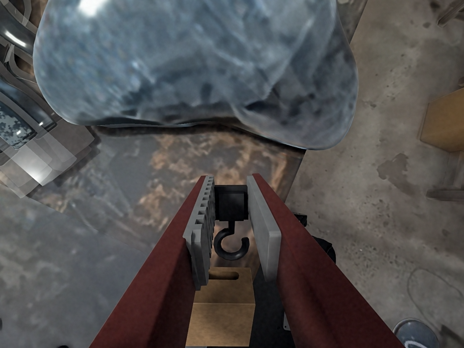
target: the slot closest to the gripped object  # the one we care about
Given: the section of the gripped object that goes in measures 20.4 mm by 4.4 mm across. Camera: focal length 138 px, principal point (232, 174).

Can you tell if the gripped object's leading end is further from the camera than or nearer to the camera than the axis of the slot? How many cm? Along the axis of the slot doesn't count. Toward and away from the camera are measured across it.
Nearer, 0.29 cm

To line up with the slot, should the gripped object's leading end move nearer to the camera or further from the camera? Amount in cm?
Further, 0.29 cm

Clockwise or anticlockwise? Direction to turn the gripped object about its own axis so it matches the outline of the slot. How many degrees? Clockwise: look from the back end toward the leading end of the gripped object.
0°

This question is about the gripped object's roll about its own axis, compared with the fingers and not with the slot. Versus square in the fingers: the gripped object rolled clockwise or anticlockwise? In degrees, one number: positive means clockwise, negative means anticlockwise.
1

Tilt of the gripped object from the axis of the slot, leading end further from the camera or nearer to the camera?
Nearer

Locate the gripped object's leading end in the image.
(231, 260)

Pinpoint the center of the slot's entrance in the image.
(222, 275)

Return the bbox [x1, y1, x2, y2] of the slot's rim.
[205, 271, 239, 279]

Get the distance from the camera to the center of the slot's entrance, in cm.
10.8 cm

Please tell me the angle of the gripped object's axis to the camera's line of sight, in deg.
48°

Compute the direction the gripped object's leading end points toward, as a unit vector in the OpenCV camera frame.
[0.00, 0.99, 0.17]

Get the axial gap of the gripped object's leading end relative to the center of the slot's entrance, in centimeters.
1.73 cm

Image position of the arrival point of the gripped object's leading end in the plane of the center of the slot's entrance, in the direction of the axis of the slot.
(230, 280)

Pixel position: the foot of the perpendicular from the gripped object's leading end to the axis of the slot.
(223, 255)
